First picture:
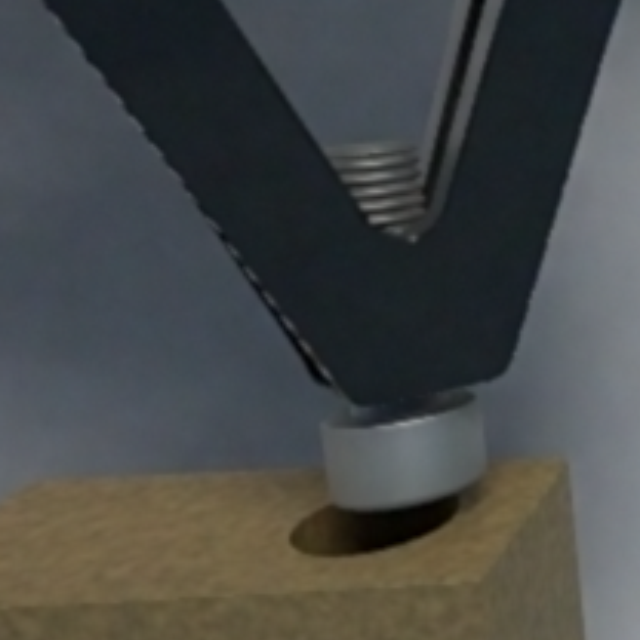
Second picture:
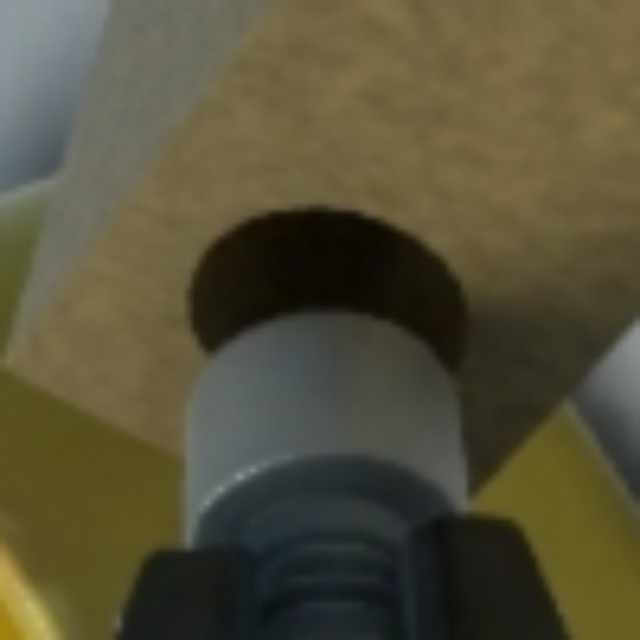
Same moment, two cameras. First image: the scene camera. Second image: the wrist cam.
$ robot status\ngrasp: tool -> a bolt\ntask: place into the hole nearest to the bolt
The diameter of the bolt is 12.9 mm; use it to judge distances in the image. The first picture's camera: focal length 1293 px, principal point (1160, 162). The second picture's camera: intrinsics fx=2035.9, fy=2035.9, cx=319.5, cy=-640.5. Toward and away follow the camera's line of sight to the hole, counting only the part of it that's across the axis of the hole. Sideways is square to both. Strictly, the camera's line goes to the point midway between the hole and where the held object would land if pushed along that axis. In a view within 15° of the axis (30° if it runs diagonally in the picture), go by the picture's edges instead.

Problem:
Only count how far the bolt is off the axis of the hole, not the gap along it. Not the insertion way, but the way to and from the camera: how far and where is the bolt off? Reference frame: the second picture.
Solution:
3.0 mm too far from the camera
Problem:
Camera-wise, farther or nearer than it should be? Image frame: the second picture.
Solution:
Farther
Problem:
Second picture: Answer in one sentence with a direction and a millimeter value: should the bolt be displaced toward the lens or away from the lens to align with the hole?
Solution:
It should be displaced 3.0 mm toward the lens.
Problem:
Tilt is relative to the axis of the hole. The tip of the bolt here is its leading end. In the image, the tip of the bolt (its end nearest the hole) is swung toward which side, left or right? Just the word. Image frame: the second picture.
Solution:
left
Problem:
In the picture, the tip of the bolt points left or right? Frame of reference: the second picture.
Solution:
left
